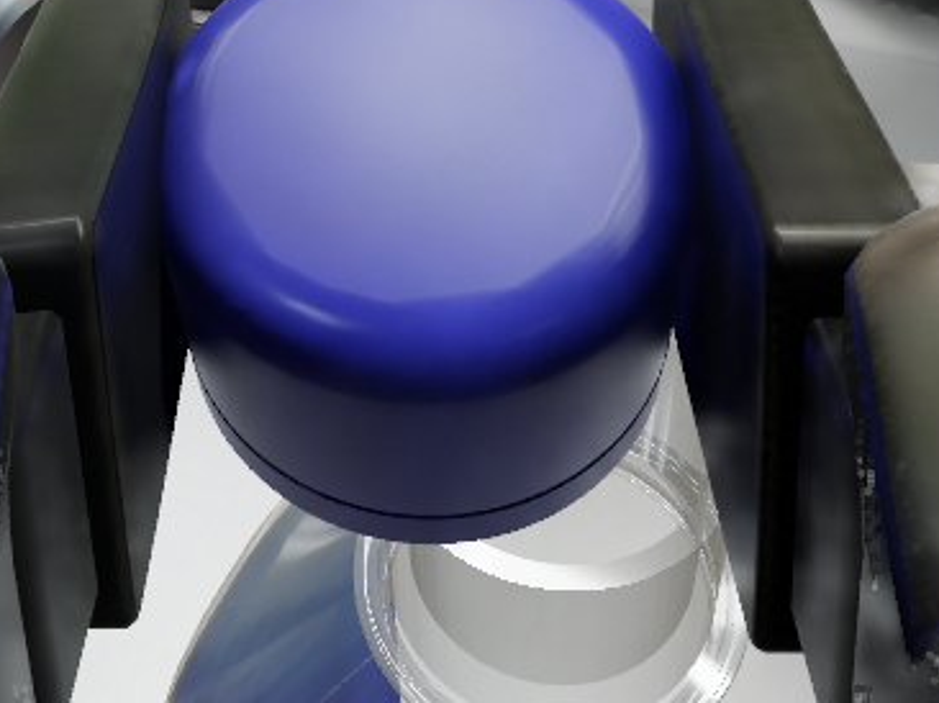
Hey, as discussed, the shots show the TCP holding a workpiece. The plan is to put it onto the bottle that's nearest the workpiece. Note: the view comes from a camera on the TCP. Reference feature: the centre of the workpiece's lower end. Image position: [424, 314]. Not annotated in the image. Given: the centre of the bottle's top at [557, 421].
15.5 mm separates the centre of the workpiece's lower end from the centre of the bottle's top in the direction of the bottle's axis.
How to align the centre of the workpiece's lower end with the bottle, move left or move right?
right
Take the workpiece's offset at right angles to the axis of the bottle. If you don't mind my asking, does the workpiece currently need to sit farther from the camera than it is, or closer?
farther
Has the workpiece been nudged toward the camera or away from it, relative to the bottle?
Toward it
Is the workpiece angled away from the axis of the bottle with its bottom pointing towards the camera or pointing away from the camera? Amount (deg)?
away, 8°
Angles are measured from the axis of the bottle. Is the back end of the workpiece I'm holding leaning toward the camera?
Yes.
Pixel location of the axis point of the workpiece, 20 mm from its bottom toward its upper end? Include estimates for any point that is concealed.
[417, 134]
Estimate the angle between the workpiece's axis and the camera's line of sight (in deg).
29°
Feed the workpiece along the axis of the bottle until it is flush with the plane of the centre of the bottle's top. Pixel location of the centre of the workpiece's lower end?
[431, 450]
